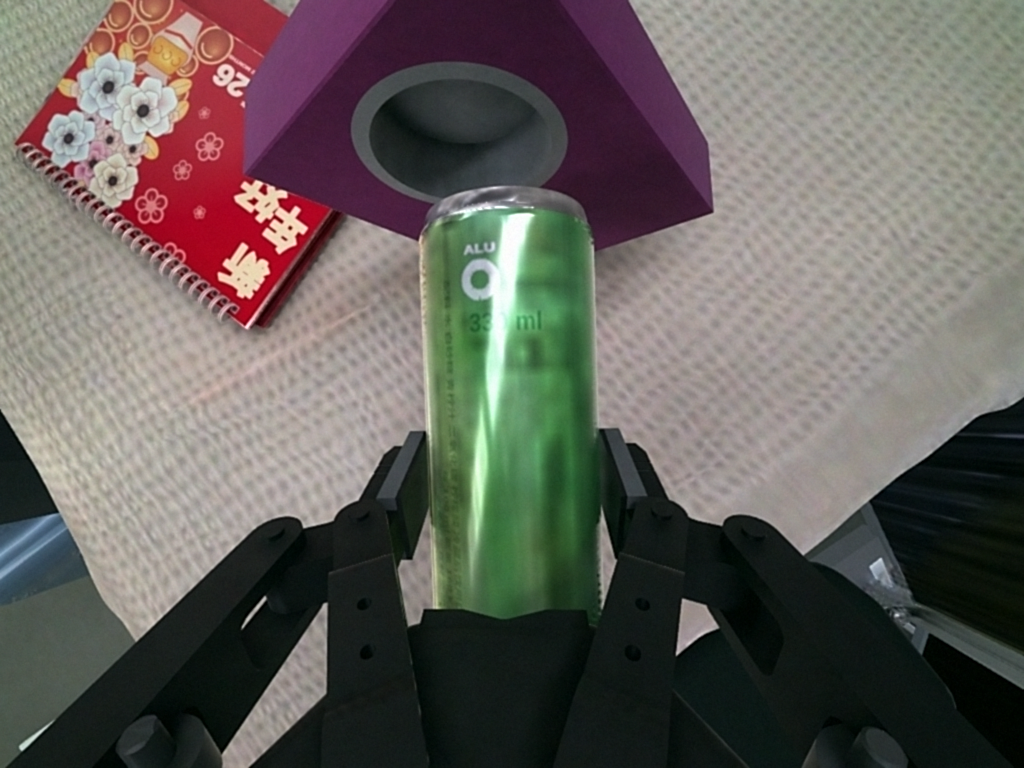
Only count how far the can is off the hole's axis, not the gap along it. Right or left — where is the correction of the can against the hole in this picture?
Left
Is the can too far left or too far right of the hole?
right
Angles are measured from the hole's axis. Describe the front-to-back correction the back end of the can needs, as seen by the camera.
Leaning toward the camera
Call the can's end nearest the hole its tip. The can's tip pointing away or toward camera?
toward
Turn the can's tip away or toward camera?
away
